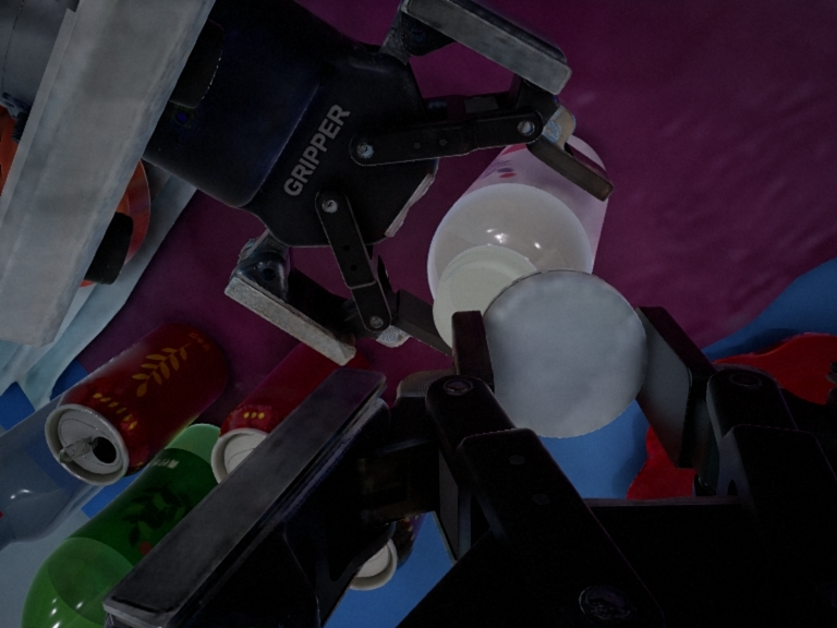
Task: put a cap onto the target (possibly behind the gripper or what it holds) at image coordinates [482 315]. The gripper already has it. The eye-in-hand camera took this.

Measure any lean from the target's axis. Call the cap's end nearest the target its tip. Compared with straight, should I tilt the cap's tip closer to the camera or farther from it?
Closer to the camera.
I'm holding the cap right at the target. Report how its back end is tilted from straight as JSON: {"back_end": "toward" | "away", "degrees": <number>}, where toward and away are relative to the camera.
{"back_end": "toward", "degrees": 11}
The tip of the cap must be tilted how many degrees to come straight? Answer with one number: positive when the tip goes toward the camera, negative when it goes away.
+11°
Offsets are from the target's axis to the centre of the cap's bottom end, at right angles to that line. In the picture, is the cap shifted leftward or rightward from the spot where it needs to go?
It's shifted rightward.
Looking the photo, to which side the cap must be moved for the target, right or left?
Left
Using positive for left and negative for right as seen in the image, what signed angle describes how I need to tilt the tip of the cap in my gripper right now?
-11°
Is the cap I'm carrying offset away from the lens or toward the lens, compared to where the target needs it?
It's offset toward the lens.
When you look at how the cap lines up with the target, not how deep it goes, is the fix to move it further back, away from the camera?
Yes
